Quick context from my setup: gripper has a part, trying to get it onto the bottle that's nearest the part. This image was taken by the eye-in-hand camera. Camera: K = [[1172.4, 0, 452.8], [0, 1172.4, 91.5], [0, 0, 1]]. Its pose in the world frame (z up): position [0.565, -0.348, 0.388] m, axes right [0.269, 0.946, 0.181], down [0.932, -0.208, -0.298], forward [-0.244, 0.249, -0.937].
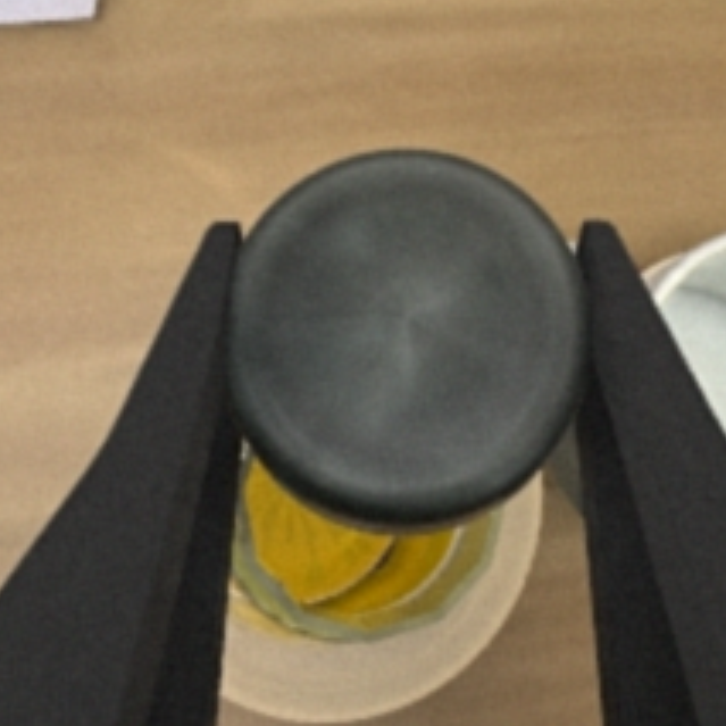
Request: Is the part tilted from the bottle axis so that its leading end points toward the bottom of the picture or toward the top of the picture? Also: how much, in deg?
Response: 7° down
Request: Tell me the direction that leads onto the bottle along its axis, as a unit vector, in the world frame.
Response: [0.00, 0.00, -1.00]
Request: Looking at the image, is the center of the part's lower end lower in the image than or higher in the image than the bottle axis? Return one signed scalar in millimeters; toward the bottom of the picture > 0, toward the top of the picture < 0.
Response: -16.3
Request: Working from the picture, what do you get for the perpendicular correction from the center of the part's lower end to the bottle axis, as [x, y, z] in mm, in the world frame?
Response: [15.3, -5.9, 0.0]
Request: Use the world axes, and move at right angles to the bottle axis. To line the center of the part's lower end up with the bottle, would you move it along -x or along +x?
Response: +x
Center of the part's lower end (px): (404, 352)
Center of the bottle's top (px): (372, 492)
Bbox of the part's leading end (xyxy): [229, 188, 575, 536]
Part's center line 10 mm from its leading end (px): (405, 333)
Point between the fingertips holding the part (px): (411, 243)
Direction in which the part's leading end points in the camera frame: [-0.05, 0.41, 0.91]
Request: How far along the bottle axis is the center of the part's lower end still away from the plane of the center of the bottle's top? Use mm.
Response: Can't tell exactly when looking along the axis: about 13 to 30 mm. A look from the side would help.
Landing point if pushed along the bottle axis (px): (385, 364)
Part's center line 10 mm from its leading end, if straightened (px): (417, 344)
